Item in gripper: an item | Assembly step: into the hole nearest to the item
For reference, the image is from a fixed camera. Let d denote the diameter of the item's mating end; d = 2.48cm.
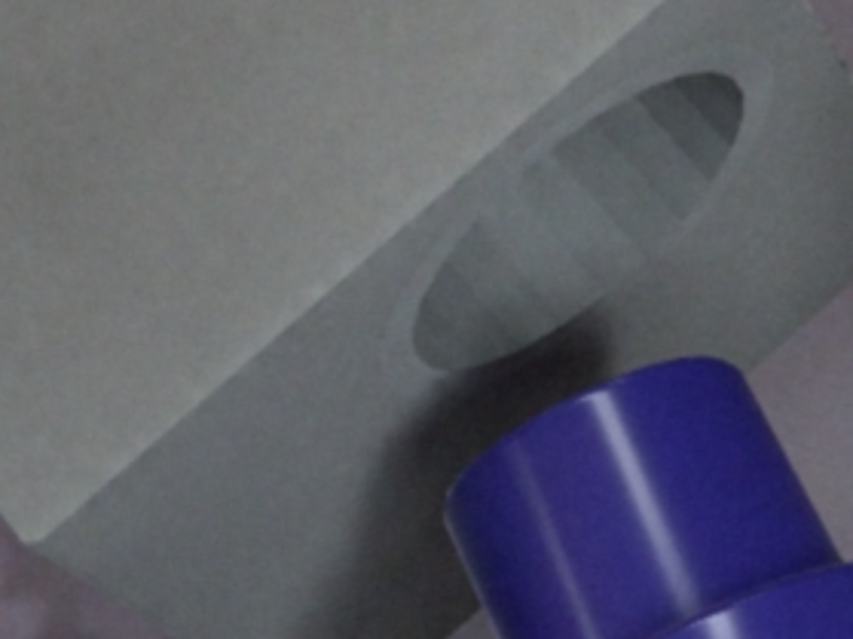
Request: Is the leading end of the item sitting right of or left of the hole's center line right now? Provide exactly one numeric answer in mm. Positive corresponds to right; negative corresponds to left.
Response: -10
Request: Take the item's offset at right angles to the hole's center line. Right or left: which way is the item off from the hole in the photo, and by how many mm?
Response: Left, 10 mm
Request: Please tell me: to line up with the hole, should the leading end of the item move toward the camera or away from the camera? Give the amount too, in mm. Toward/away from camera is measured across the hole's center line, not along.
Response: toward, 6 mm
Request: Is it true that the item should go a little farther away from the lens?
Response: No
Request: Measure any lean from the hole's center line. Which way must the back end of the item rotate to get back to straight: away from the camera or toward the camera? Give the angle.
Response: Toward the camera, 3°
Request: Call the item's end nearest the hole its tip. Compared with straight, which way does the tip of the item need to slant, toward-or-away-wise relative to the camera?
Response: Away from the camera
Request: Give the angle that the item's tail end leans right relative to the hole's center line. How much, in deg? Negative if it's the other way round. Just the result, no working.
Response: -14
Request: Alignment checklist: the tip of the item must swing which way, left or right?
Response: left
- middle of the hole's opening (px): (580, 222)
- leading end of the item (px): (587, 433)
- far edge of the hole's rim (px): (624, 277)
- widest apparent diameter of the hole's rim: 422 px
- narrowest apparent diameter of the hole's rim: 146 px
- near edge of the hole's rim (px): (532, 163)
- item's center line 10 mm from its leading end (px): (646, 553)
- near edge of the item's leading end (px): (554, 402)
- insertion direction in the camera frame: [-0.63, -0.68, 0.36]
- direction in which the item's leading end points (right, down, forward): [-0.44, -0.84, 0.32]
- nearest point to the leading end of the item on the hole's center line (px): (671, 327)
